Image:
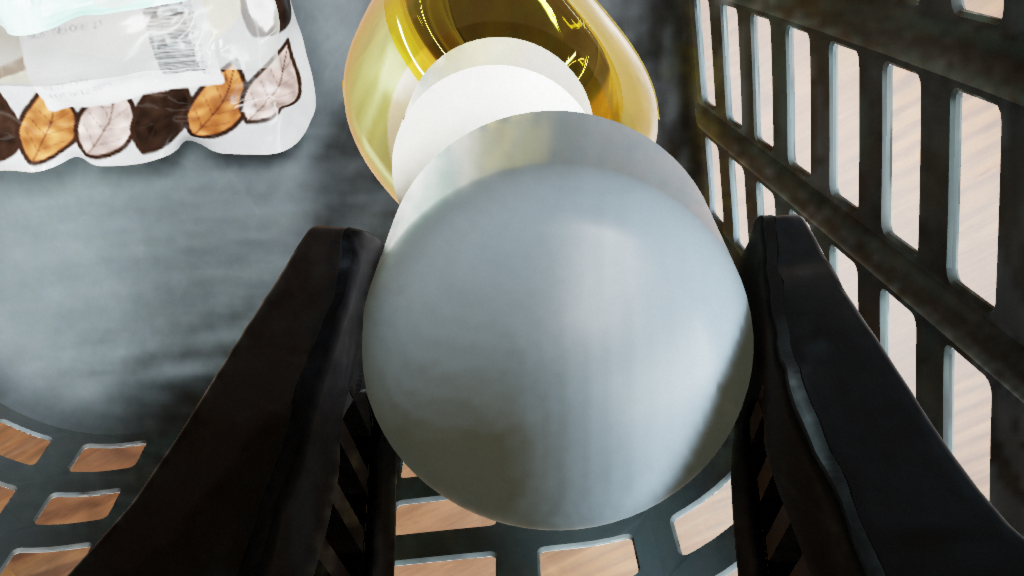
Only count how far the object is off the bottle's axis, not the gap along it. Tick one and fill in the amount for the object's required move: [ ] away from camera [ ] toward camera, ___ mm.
Toward camera, 2 mm
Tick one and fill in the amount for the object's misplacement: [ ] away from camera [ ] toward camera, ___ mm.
Away from camera, 2 mm
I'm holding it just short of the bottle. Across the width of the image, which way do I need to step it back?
To the left.
